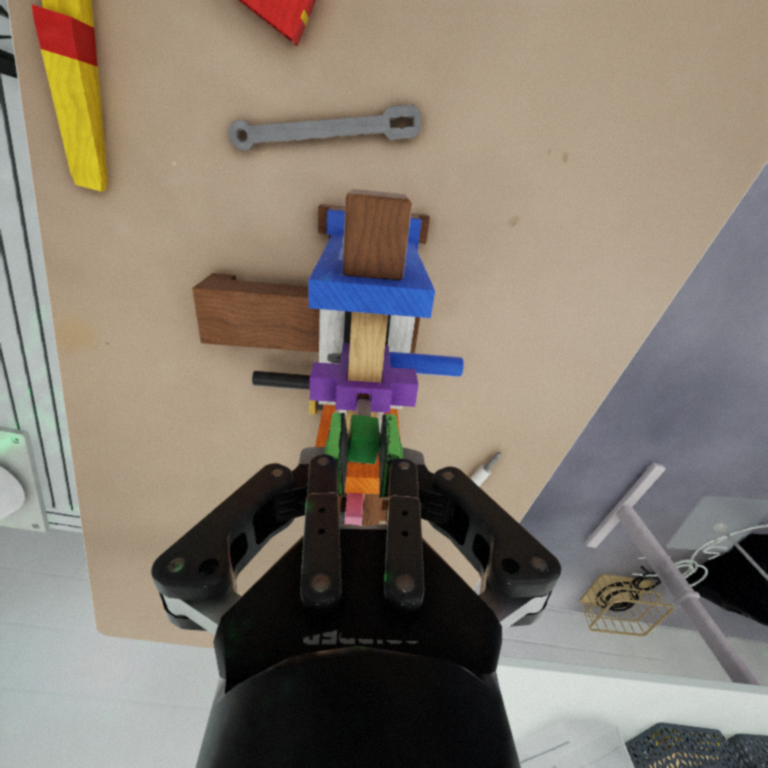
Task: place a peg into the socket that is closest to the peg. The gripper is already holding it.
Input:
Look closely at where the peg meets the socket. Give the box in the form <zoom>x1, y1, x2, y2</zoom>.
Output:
<zoom>310, 340, 410, 440</zoom>
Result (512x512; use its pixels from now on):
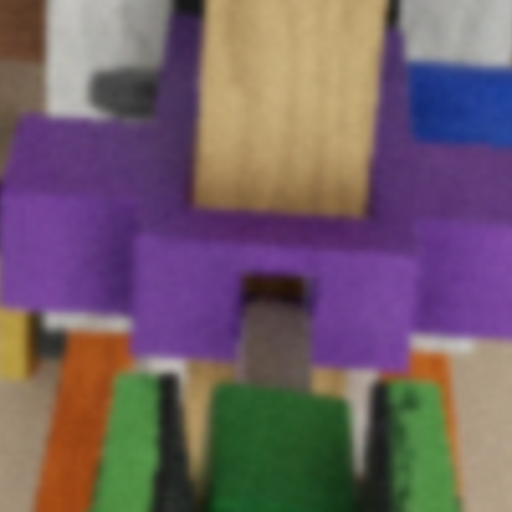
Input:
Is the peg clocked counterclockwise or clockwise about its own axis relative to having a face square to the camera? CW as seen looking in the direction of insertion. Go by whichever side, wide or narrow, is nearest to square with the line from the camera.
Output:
Clockwise
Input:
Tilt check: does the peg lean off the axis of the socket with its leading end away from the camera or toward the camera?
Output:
Away
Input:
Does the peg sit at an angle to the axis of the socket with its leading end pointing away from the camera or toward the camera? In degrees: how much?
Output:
Away, 3 degrees
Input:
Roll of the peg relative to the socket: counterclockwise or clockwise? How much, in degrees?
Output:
Clockwise, 6 degrees
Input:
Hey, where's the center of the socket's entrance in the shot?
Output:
(273, 307)
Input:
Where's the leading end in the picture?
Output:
(272, 317)
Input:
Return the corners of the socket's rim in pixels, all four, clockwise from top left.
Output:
(238, 274), (313, 279), (307, 340), (234, 335)
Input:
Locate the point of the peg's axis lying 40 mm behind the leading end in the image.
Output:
(272, 505)
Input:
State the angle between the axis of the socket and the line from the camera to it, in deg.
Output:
33 degrees
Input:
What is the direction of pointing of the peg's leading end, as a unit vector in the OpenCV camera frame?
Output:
[-0.05, -0.46, 0.89]
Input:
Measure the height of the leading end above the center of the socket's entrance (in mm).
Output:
5.5 mm
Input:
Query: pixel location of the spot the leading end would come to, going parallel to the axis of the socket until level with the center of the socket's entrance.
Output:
(273, 293)
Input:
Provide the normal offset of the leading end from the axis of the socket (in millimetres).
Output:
2.1 mm
